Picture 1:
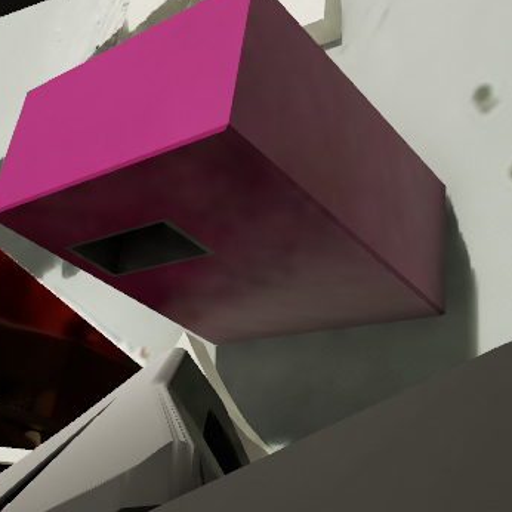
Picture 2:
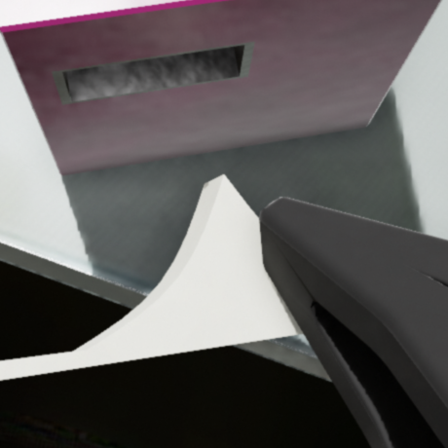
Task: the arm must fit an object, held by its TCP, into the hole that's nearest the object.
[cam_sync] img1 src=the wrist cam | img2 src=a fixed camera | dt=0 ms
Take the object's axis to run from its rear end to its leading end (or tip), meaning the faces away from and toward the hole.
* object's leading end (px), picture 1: [194, 337]
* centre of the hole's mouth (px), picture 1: [137, 250]
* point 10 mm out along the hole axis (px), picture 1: [126, 297]
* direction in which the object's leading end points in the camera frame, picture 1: [0.12, -0.92, 0.38]
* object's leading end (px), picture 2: [214, 178]
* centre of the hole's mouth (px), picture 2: [155, 74]
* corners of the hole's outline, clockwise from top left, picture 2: [62, 72], [244, 44], [239, 76], [71, 102]
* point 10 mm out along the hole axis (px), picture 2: [167, 139]
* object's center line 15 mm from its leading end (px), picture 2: [227, 273]
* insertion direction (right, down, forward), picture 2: [-0.19, -0.97, 0.16]
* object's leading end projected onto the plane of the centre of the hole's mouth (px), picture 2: [199, 96]
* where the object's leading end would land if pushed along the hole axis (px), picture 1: [205, 272]

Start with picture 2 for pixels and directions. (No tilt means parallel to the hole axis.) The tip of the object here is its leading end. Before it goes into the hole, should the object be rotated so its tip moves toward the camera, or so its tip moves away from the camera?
It should be rotated so its tip moves away from the camera.

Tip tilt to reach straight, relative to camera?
6.5° away from the camera.

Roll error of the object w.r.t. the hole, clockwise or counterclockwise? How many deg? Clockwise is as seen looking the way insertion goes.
17.2 degrees clockwise

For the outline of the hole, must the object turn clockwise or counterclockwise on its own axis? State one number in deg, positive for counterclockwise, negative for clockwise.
+17.2

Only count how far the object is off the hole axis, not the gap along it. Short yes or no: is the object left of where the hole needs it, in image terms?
No

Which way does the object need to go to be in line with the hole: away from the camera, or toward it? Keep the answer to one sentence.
It needs to go toward the camera.

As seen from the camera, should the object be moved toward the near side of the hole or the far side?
near

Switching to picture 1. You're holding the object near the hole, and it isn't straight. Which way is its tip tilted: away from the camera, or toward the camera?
toward

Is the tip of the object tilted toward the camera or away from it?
toward
